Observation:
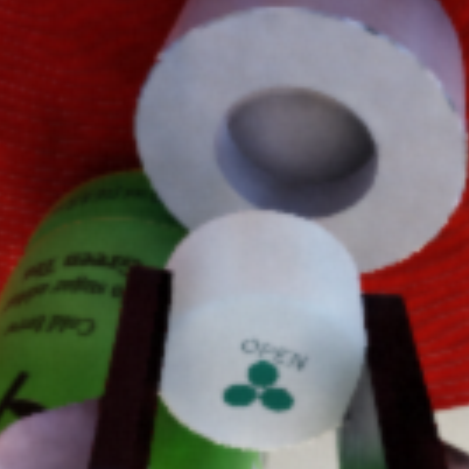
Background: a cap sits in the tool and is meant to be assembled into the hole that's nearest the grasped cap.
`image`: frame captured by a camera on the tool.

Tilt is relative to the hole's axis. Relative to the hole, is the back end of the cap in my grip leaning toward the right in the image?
Yes
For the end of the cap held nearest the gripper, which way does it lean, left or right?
right
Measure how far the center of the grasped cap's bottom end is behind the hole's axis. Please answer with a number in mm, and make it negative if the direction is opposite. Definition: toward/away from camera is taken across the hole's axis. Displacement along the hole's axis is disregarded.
-1.6
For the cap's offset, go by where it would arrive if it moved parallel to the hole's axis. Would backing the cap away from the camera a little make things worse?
No
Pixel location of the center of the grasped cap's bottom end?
(260, 285)
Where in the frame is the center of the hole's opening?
(294, 155)
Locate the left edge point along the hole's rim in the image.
(214, 135)
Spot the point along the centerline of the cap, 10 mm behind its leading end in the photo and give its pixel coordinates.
(261, 336)
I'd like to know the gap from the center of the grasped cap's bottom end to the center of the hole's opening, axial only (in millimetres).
34.0
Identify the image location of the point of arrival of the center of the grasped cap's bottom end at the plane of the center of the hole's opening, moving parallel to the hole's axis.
(292, 148)
